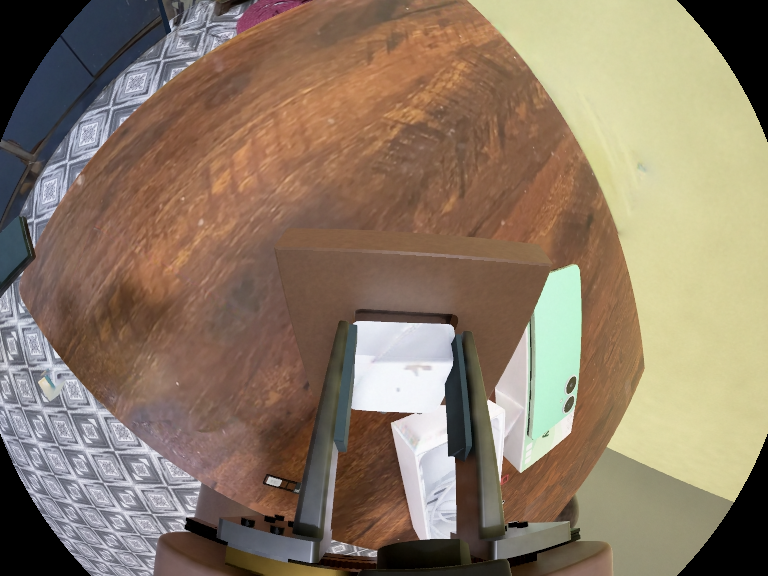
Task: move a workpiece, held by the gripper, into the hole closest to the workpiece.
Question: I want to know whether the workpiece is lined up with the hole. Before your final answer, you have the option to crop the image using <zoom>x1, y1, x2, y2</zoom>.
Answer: <zoom>320, 240, 500, 420</zoom>
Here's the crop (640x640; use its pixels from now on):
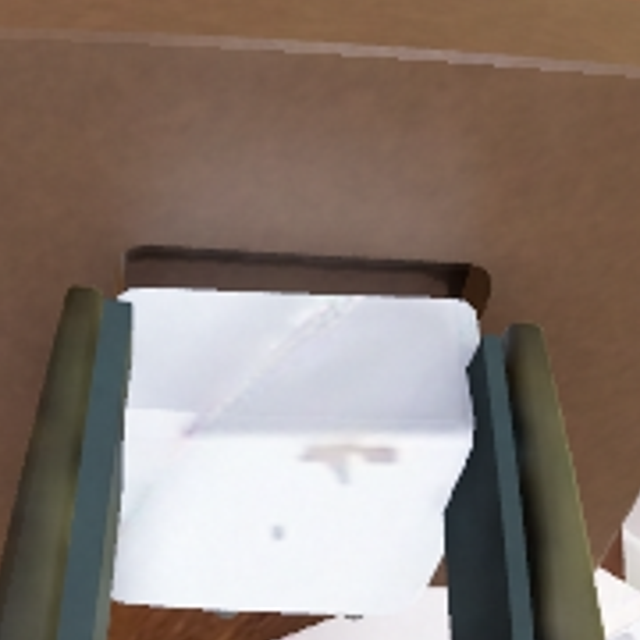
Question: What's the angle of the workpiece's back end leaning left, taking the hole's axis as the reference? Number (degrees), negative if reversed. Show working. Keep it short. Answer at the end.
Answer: Leading end at [279, 397]
20 mm back along its center line: [275, 524]
If it were straight, that would be at [273, 522]
The difference has a component of 1.4 px right
At about 8.31 px/mm, that's 1.4 / 8.31 = 0.2 mm
Its back end leans asin(0.2 / 20) = 1° that way, so its leading end points left
Answer: -1
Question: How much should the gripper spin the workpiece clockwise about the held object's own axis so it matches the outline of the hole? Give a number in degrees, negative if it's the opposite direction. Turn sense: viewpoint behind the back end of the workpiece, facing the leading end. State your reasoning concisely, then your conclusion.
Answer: Across its leading end, its midline runs from [111, 389] to [446, 401]
Matched to the hole, that would run from [111, 387] to [445, 404]
So it's rolled about 1° counterclockwise
Answer: 1
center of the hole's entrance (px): [284, 380]
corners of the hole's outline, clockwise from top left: [94, 241], [495, 264], [432, 485], [115, 466]
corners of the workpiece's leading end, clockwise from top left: [97, 276], [472, 290], [423, 489], [123, 478]
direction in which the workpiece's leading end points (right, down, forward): [0.06, -0.61, 0.79]
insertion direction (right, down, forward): [0.07, -0.60, 0.80]
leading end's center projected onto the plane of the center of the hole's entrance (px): [279, 381]
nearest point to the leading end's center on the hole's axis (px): [283, 396]
